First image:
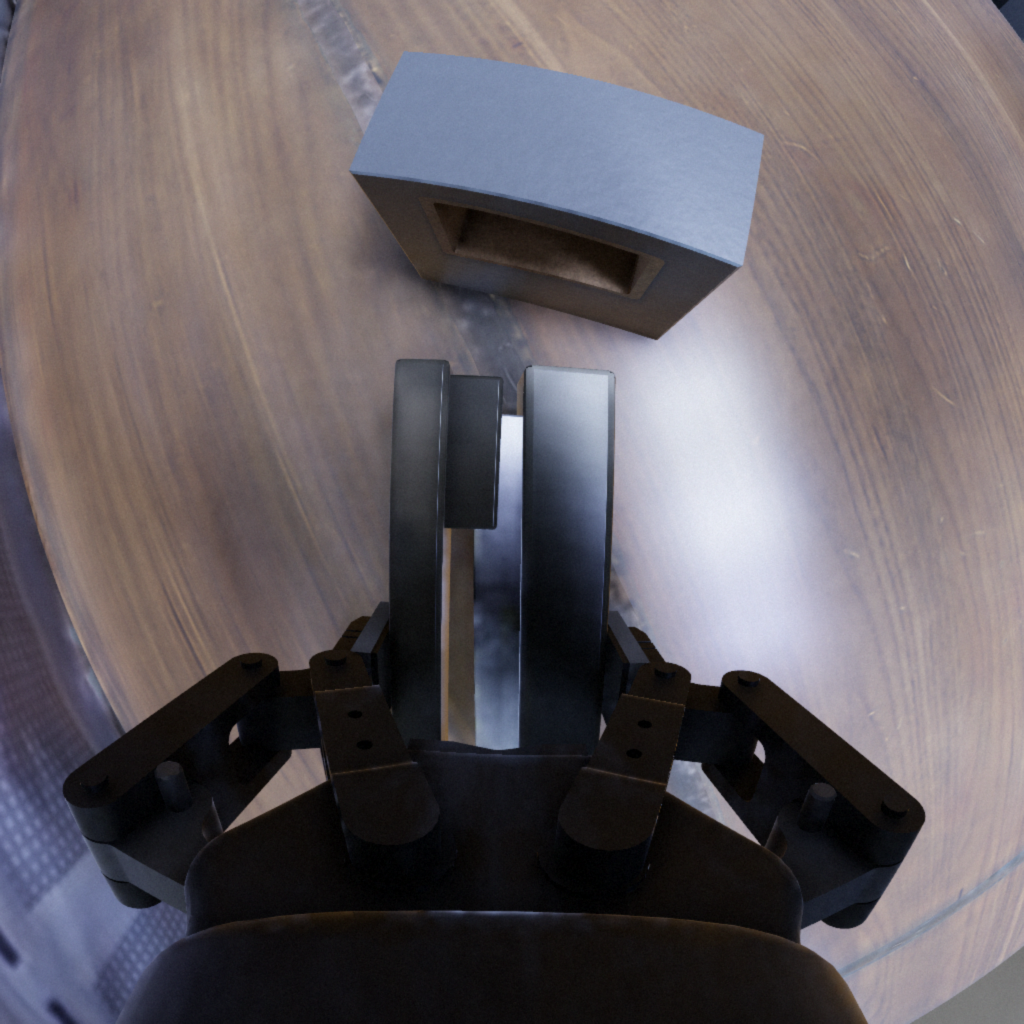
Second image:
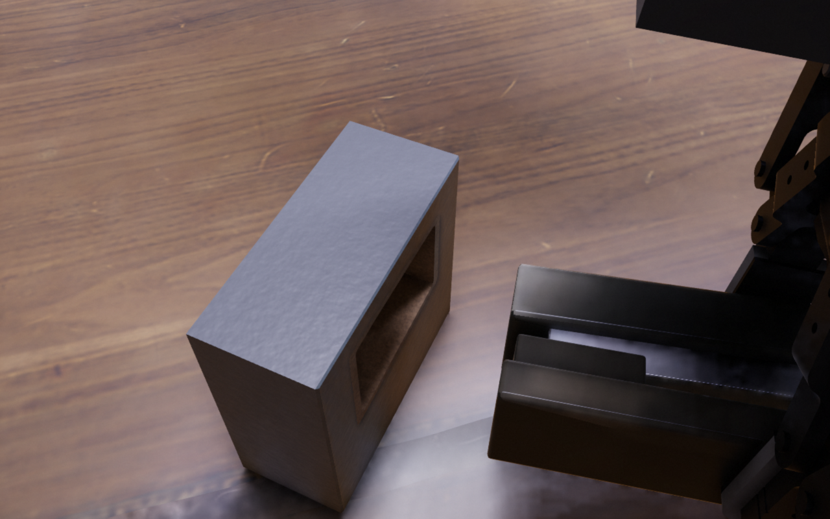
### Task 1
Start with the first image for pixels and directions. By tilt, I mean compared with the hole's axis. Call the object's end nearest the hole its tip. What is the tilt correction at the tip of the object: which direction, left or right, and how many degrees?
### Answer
Right, 13°
